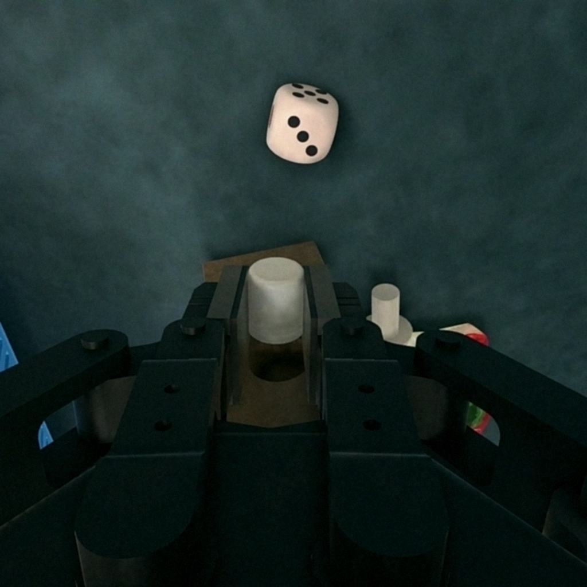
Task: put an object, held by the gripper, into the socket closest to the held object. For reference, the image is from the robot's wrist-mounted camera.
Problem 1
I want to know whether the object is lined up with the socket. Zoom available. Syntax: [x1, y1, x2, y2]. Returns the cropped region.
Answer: [170, 220, 370, 420]
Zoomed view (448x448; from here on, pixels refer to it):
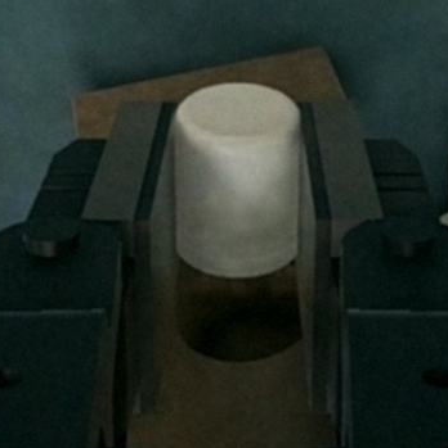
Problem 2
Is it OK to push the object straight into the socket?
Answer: Not yet. Swing the object's rear end 7° to the left and 5° nearer to the camera, pivoting on its leading end. Move the object 6.5 mm nearer to the camera. Then guide it straight in.
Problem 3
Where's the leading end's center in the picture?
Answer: (238, 237)
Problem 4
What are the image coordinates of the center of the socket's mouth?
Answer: (245, 307)
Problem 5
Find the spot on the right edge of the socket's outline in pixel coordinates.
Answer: (317, 295)
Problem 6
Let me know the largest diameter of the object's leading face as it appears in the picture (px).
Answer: 130
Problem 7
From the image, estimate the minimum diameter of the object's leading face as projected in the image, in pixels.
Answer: 77
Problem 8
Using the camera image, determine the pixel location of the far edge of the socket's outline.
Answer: (237, 258)
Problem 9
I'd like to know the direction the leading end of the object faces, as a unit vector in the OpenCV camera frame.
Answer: [-0.02, 0.83, 0.55]
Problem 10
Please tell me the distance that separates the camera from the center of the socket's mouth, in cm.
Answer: 15.8 cm
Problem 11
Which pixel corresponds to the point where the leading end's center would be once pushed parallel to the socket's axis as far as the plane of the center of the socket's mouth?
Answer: (243, 270)
